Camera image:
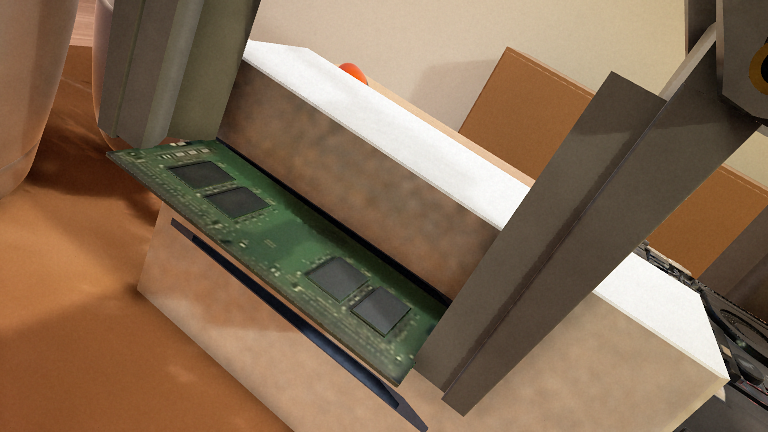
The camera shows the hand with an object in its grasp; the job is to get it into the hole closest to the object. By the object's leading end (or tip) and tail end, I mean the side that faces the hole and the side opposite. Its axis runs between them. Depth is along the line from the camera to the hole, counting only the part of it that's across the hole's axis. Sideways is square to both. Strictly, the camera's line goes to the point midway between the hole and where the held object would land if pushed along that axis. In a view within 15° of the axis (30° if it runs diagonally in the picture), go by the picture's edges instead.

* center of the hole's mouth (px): [332, 224]
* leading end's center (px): [323, 219]
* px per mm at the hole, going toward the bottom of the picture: 4.2
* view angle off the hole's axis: 35 degrees
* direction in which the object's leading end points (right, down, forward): [0.43, -0.23, 0.87]
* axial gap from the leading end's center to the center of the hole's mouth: 4.6 mm
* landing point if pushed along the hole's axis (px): [334, 215]
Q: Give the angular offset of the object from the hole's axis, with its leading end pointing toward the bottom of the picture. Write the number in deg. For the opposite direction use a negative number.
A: -1
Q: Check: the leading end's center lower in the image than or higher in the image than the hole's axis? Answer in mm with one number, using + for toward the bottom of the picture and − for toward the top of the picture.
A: -1.8
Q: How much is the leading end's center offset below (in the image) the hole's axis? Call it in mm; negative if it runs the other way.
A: -1.8
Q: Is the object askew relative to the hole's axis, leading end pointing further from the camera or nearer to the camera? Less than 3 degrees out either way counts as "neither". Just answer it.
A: neither
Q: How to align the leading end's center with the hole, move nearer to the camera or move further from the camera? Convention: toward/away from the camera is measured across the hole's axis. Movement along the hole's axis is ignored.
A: further
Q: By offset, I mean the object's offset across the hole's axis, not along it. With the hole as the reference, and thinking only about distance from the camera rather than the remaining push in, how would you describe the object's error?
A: Closer to the camera than the target
